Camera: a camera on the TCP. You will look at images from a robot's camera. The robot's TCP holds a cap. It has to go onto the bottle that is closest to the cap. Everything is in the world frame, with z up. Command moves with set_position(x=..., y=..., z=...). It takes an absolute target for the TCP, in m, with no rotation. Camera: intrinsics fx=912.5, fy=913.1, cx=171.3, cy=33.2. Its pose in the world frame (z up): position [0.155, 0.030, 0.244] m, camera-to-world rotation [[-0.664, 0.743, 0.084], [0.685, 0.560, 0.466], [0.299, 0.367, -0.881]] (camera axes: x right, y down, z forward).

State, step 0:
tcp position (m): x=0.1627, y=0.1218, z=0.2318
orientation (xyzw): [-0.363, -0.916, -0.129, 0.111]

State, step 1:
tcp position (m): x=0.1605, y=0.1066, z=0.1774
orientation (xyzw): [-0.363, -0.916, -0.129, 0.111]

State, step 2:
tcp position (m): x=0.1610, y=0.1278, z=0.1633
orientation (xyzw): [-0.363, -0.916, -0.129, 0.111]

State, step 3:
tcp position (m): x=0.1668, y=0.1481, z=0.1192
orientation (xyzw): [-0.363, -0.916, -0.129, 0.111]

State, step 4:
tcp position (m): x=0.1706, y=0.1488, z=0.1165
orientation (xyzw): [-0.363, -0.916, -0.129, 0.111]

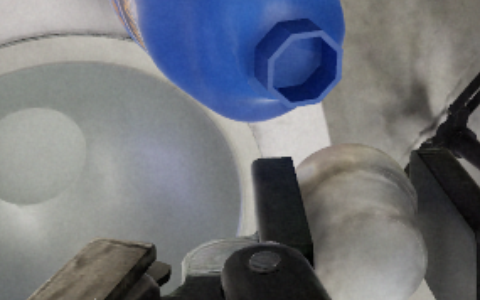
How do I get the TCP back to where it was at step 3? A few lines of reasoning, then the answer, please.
Now at x=0.1706, y=0.1488, z=0.1165
Move by x=-0.0038, y=-0.0007, z=0.0027
x: 0.1706 - 0.0038 = 0.1668
y: 0.1488 - 0.0007 = 0.1481
z: 0.1165 + 0.0027 = 0.1192
Answer: set_position(x=0.1668, y=0.1481, z=0.1192)
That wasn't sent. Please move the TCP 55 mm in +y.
set_position(x=0.1706, y=0.2038, z=0.1165)
